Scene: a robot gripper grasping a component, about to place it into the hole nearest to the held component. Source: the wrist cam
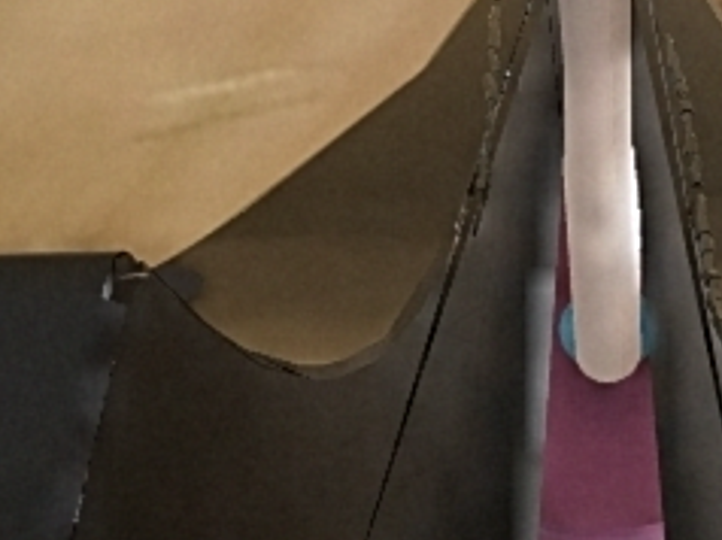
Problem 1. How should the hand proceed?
Shift the component 5.1 mm away from the camera. Then guide it straight in.
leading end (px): [608, 353]
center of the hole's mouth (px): [609, 327]
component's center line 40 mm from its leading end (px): [597, 118]
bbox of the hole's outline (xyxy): [568, 291, 649, 363]
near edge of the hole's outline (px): [609, 363]
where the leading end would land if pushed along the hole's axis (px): [608, 368]
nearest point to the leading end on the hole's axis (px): [608, 311]
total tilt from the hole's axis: 2°
